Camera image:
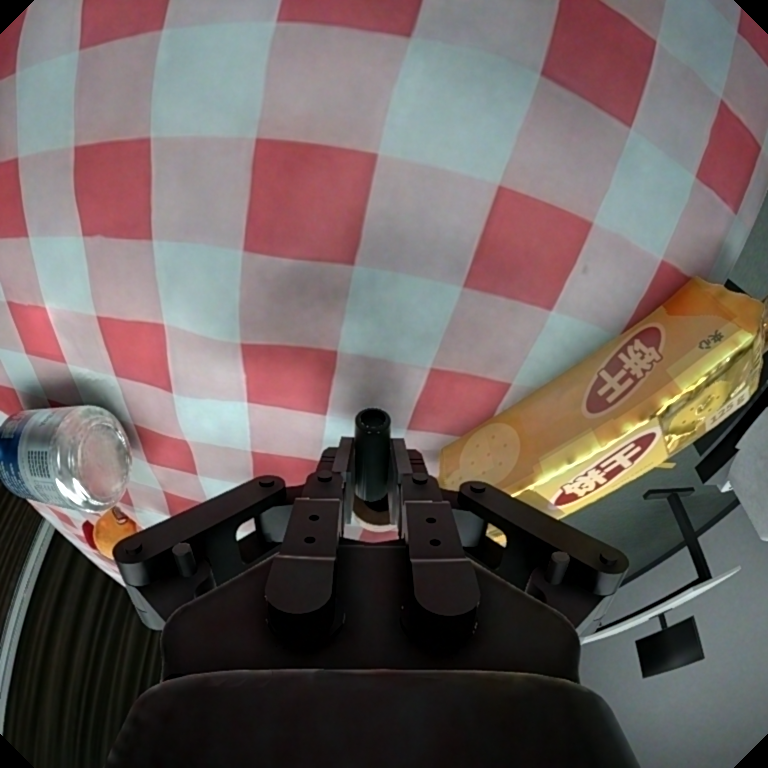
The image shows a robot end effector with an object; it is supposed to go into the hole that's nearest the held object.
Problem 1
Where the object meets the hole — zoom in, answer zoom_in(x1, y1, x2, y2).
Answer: zoom_in(280, 370, 460, 550)
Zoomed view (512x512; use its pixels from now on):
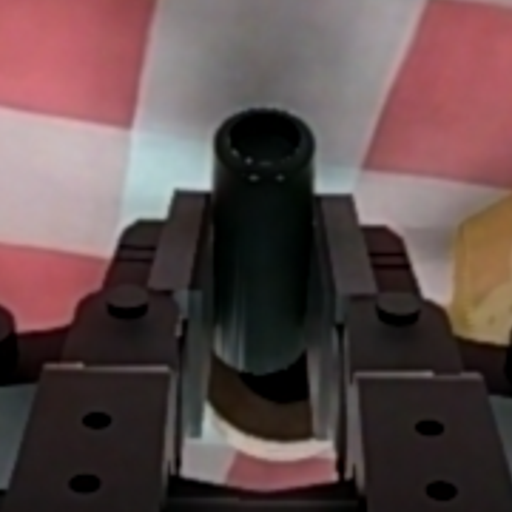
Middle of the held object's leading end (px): [259, 334]
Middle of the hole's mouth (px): [285, 354]
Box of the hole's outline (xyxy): [234, 306, 335, 403]
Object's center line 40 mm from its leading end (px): [264, 157]
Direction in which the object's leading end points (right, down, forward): [-0.04, 0.80, 0.60]

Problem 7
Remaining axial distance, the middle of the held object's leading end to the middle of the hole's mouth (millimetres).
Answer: Can't tell exactly when looking along the axis: roughly 1 to 20 mm. A side view would help.
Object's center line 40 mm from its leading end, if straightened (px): [262, 248]
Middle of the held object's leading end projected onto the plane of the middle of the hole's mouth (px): [258, 357]

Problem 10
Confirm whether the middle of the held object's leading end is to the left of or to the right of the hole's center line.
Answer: Left

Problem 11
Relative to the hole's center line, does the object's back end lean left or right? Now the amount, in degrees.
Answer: 0°

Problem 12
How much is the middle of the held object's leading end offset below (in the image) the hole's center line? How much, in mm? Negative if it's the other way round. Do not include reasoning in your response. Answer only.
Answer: 0.7

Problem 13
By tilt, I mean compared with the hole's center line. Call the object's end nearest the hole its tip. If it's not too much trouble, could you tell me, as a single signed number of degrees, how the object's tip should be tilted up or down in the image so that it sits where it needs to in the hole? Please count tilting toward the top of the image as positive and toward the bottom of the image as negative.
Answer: +21°

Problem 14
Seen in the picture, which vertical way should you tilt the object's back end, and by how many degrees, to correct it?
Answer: Down, 21°
